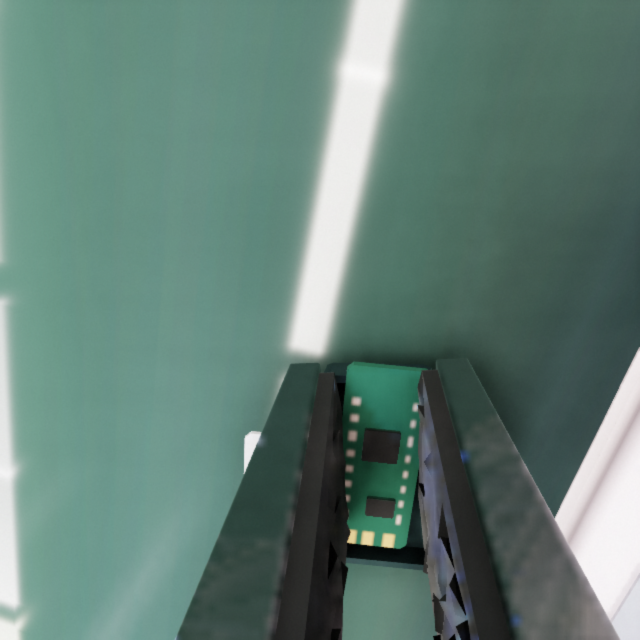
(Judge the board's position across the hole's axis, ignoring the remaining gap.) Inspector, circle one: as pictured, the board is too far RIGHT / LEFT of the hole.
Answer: Left
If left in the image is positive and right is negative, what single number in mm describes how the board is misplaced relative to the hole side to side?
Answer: +0.7 mm
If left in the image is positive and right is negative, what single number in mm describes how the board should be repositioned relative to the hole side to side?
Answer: -0.7 mm
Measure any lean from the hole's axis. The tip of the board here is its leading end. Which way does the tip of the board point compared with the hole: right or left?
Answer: Left
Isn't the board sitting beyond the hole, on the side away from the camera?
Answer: No
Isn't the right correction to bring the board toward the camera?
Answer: No
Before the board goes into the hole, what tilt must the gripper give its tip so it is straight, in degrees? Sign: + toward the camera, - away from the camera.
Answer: +3°
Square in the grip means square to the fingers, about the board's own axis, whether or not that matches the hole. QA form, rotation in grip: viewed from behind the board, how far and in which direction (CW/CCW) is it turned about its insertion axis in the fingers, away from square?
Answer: 8° CW
